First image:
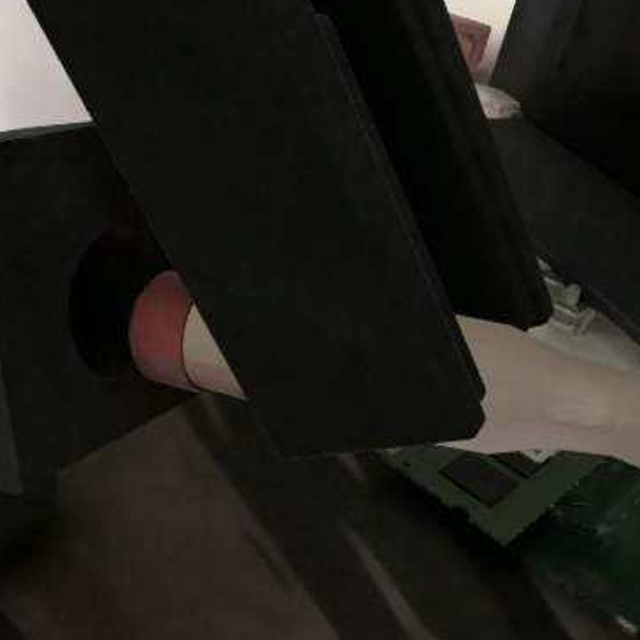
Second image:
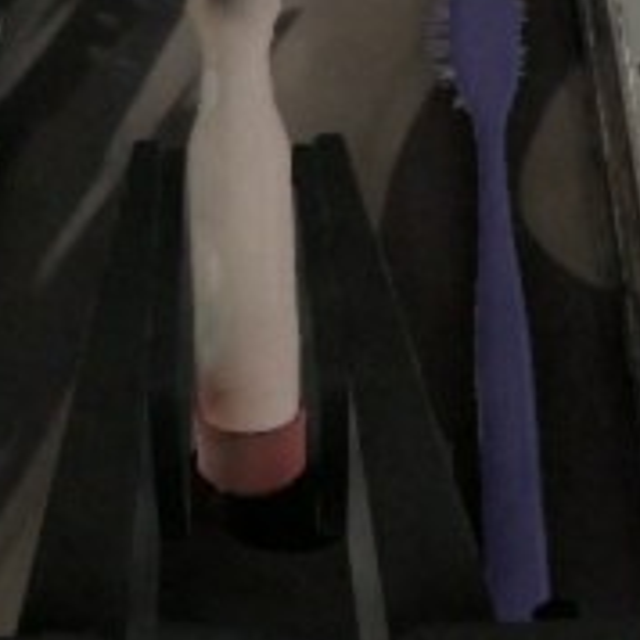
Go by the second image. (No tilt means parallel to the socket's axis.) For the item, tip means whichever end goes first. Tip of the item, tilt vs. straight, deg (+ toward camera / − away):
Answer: 7°

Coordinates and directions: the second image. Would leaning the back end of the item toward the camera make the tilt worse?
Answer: No

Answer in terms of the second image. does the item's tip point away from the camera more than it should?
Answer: no

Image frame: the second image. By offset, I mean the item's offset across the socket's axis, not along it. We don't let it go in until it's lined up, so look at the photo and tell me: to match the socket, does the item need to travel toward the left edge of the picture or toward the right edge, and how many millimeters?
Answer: Toward the right edge, 4.6 mm

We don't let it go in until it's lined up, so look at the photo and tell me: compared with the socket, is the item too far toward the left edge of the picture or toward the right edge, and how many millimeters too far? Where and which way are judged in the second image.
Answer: Toward the left edge, 4.6 mm

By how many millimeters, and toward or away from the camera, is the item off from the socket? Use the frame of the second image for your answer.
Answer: 4.8 mm away from the camera.

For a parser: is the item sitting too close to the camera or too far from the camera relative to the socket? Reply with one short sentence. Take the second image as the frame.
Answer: It is too far from the camera.

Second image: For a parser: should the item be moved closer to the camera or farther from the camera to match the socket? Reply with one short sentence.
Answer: It should be moved closer to the camera.
